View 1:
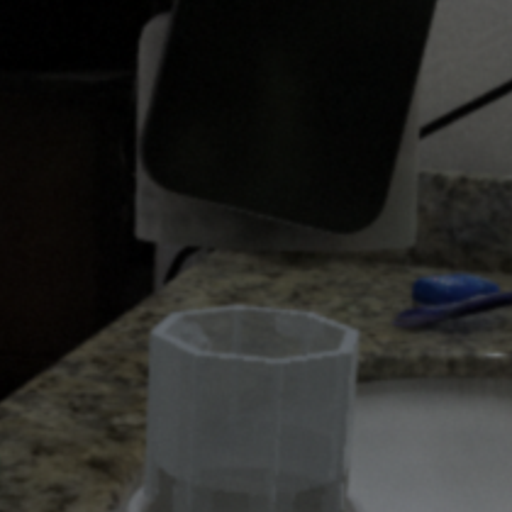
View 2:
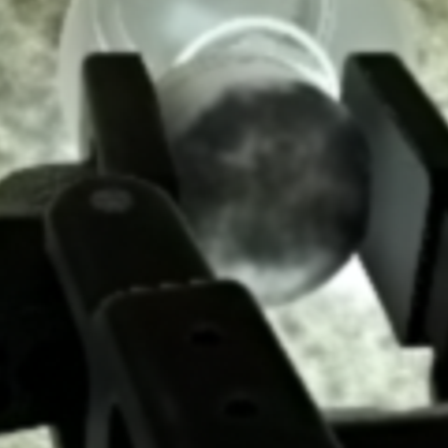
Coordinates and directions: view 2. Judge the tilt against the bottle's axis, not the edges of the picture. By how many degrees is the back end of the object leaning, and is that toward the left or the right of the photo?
7°, toward the right.
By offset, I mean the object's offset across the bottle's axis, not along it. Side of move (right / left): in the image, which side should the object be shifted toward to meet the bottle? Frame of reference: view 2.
Right
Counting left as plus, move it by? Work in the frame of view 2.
-5.4 mm
